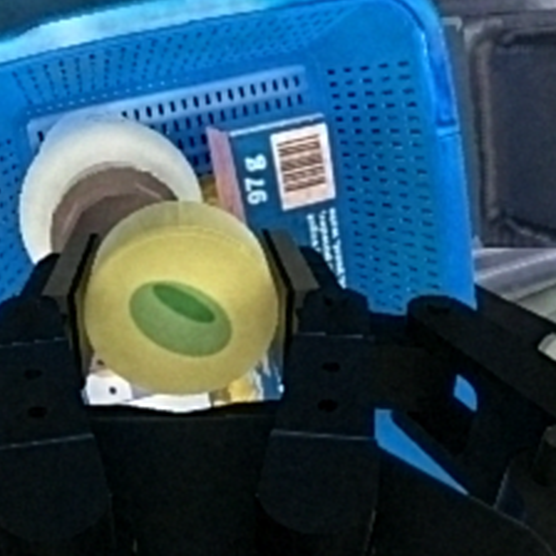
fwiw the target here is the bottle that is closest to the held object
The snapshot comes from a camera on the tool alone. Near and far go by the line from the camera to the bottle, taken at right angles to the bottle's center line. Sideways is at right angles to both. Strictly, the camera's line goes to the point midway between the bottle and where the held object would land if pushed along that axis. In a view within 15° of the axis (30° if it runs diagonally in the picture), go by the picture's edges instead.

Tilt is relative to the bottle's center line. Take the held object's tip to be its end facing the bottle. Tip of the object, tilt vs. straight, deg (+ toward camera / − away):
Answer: 4.2°
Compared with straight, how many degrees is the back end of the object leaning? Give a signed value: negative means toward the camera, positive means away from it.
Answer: +4.2°
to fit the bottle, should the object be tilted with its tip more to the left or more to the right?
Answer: left
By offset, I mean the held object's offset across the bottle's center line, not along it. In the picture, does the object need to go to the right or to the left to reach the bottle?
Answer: It needs to go to the left.
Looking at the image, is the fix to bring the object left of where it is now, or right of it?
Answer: The fix is to bring it left.
